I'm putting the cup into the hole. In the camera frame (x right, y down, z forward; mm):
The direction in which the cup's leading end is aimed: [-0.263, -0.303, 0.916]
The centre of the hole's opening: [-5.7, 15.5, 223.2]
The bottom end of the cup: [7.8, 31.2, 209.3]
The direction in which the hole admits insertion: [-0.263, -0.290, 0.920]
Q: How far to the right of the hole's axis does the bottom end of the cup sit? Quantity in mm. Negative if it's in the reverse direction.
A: 8.4
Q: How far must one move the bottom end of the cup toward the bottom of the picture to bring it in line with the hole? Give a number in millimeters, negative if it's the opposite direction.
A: -10.9
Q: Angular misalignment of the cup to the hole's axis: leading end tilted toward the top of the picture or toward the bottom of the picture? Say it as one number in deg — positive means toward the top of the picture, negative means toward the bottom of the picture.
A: 1
